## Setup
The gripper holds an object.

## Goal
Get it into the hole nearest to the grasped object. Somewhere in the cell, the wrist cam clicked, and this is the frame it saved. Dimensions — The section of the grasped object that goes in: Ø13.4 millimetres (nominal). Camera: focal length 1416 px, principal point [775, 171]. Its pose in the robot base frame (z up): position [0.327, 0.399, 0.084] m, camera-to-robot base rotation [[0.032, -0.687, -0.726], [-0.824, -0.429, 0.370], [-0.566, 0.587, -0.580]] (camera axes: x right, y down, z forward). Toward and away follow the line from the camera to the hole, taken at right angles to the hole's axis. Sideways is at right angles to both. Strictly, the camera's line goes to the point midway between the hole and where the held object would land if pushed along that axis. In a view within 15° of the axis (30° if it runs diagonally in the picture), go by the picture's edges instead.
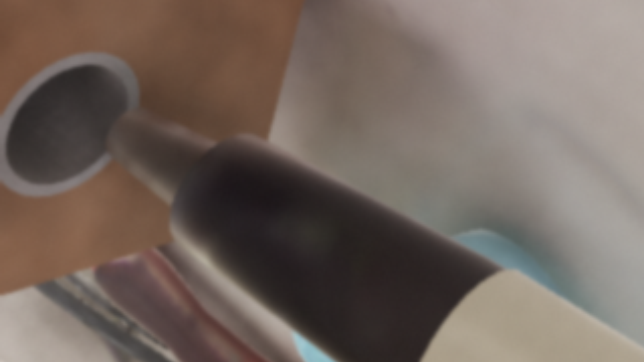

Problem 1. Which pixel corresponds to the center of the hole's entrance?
[69, 125]
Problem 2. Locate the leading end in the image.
[129, 133]
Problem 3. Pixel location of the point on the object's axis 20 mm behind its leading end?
[273, 224]
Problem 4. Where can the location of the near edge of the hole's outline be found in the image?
[28, 96]
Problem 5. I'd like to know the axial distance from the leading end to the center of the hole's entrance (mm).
4.8
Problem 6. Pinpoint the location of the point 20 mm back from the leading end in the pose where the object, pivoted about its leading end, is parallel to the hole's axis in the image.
[266, 230]
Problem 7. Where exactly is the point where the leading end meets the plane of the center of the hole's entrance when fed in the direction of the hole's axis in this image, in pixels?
[98, 111]
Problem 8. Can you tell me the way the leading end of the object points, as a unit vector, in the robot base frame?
[0.09, 0.99, 0.05]
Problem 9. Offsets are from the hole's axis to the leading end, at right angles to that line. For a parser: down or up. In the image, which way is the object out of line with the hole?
up
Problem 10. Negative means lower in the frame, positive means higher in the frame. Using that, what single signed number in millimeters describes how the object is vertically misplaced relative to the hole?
+2.9 mm
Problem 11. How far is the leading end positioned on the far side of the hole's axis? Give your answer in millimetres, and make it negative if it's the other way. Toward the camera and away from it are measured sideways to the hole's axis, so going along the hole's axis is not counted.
2.0
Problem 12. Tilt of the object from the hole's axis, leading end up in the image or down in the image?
down
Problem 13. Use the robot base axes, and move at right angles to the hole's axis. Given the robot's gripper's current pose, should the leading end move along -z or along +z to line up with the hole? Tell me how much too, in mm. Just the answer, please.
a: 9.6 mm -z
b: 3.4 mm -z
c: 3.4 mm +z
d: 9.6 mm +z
c
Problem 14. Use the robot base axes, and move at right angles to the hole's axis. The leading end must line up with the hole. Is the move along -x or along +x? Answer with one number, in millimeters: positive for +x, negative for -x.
0.7
